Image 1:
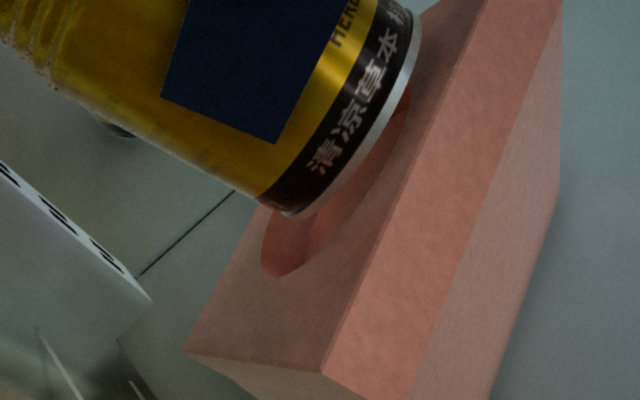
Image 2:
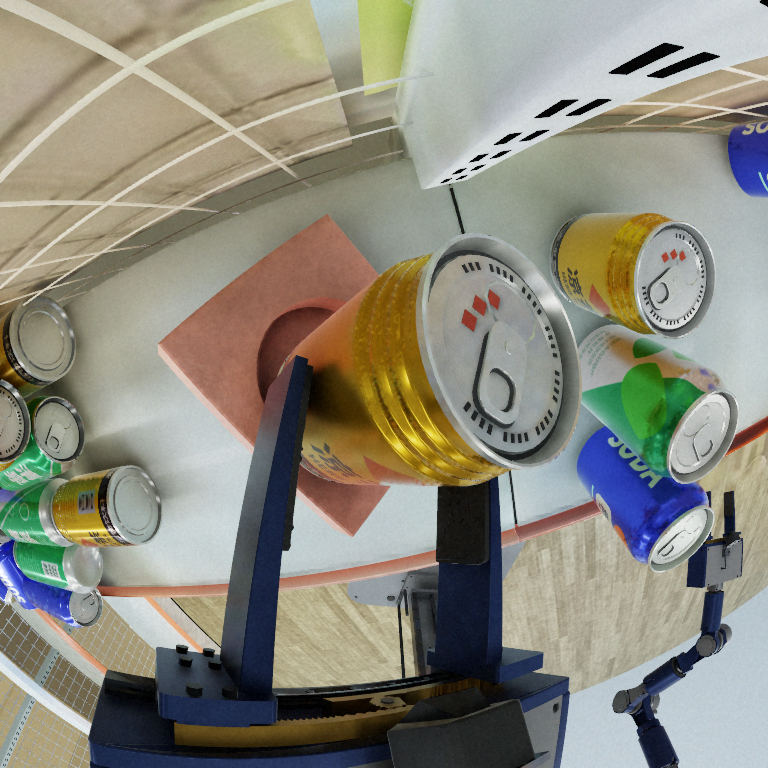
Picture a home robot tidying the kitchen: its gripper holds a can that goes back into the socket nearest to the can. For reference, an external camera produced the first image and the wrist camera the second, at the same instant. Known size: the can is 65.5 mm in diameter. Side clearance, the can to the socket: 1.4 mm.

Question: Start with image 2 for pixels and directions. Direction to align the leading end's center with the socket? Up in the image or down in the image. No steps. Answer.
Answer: up
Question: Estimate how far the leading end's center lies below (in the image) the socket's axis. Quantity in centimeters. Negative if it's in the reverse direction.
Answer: +1.54
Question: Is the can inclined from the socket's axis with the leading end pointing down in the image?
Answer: yes
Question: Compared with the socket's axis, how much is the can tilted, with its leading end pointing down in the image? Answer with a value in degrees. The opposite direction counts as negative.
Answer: +4
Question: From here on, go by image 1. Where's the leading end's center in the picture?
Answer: (349, 117)
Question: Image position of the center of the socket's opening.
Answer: (330, 171)
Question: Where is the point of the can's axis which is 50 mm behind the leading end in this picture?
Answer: (188, 18)
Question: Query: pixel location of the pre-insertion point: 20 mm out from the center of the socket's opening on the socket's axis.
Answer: (272, 132)
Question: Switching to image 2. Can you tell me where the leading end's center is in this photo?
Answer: (346, 405)
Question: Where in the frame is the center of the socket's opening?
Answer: (333, 372)
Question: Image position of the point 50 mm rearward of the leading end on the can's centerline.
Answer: (418, 380)
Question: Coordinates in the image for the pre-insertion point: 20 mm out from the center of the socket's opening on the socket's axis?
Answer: (355, 364)
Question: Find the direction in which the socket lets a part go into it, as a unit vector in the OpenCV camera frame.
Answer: [-0.54, 0.13, 0.83]
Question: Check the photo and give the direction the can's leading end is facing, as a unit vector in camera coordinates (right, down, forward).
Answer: [-0.53, 0.21, 0.82]
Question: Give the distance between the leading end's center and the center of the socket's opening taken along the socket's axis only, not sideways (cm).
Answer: 0.50 cm
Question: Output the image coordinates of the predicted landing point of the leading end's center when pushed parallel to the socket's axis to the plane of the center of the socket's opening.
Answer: (341, 406)
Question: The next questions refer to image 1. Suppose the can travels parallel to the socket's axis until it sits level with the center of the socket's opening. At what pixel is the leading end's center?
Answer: (362, 127)
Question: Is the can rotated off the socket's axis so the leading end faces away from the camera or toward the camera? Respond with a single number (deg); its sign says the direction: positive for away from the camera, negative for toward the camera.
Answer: -1
